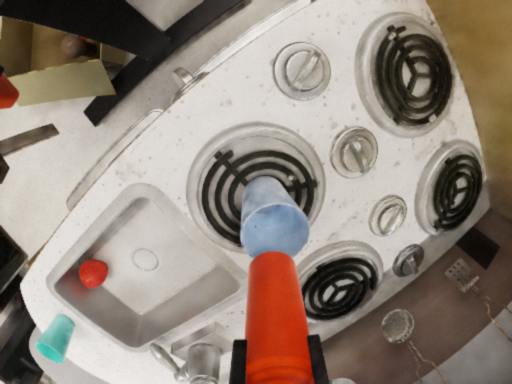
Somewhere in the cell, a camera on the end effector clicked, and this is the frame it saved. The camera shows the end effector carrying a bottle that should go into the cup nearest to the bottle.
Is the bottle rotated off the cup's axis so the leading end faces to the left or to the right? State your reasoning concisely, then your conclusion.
Leading end at (272, 269)
50 mm back along its center line: (276, 325)
If it were straight, that would be at (287, 324)
The difference has a component of 11.0 px to the left
At about 1.84 px/mm, that's 11.0 / 1.84 = 6.0 mm
Its rear end leans asin(6.0 / 50) = 7° that way, so its leading end points to the right
Answer: Right

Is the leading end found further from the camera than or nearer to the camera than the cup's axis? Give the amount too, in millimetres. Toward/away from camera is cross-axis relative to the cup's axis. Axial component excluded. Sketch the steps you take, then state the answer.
Leading end at (272, 269), cup at (276, 235)
Gap along the axis ≈ 7.7 mm
Pushed straight in, it lands at (270, 262)
Its miss has a component of 24.7 px further from the camera
Scale that way ≈ 1.15 px/mm
Offset = 24.7 / 1.15 = 21.5 mm
Answer: Further, 21.5 mm
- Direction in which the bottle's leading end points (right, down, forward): [0.01, -0.38, 0.93]
